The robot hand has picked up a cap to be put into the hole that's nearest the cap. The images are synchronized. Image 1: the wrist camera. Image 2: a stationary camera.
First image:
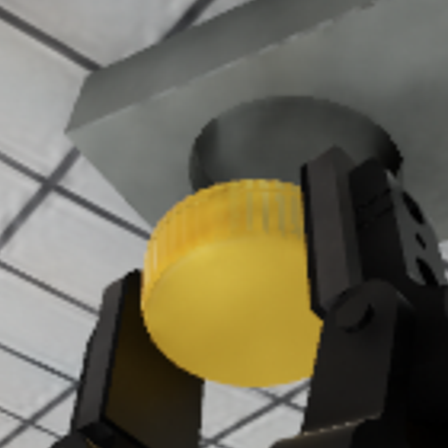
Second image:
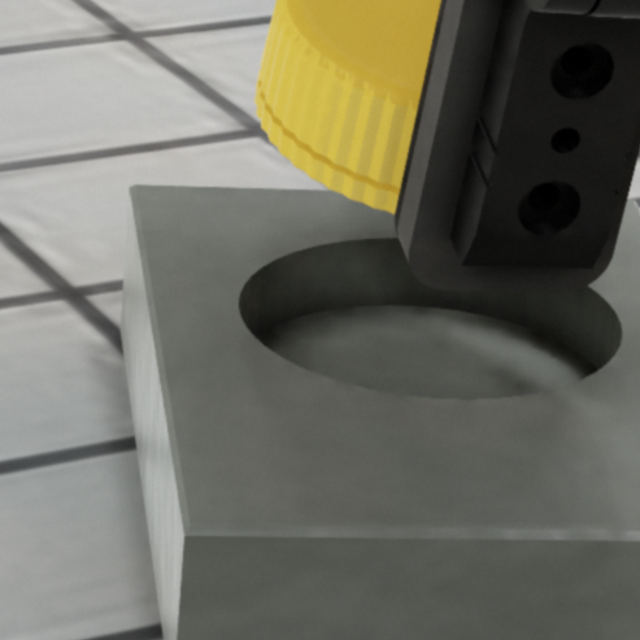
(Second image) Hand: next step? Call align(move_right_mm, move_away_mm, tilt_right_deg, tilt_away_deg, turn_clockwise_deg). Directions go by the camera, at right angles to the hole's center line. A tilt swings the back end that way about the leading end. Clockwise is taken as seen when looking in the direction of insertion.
align(1.4, -6.8, -6, 9, 0)
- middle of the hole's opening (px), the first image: [295, 178]
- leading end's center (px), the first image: [255, 265]
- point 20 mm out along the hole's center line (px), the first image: [287, 258]
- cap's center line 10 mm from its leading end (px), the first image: [255, 304]
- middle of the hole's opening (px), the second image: [431, 315]
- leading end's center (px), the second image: [436, 127]
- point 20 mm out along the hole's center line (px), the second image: [447, 143]
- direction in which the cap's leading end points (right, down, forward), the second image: [-0.20, 0.84, 0.50]
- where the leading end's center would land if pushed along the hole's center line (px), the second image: [420, 288]
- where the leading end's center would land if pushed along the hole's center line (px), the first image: [265, 190]
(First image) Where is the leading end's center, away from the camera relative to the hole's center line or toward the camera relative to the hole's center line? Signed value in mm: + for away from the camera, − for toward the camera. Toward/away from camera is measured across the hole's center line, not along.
4
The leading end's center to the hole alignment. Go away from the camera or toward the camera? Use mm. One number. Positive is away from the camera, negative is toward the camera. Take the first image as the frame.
-4
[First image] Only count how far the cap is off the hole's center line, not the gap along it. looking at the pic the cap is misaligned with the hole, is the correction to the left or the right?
to the right
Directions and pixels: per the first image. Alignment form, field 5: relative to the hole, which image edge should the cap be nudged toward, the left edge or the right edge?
Right edge
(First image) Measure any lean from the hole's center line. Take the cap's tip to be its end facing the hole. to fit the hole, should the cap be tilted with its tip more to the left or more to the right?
right
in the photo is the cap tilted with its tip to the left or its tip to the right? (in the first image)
left
